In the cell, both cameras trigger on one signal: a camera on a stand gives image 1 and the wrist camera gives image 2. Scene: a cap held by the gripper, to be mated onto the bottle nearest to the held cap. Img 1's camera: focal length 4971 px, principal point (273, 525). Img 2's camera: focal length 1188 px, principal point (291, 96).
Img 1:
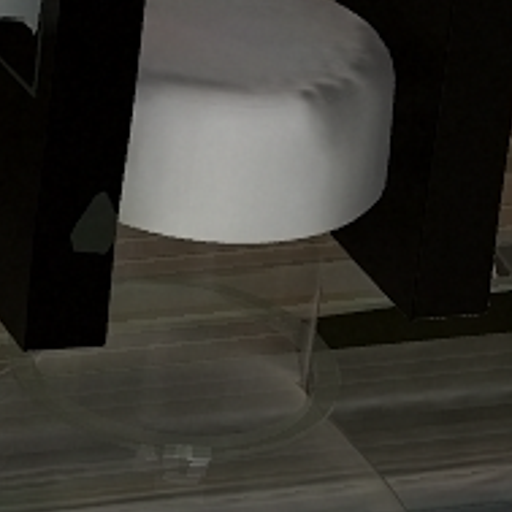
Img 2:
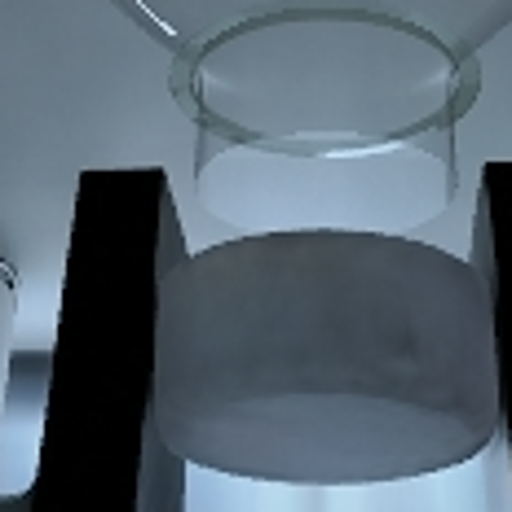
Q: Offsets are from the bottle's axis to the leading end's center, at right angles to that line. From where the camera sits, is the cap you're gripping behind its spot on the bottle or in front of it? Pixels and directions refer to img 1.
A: In front

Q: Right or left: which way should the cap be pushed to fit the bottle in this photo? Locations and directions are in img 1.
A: It should be pushed to the left.

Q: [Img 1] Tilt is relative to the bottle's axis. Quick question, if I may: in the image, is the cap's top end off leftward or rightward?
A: It is off 2° leftward.

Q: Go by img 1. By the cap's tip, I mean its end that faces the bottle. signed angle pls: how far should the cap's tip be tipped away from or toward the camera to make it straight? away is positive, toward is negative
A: +4°

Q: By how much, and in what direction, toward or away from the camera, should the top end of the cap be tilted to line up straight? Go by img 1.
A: 4° toward the camera

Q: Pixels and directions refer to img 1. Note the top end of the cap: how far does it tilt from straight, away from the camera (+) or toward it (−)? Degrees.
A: 4°
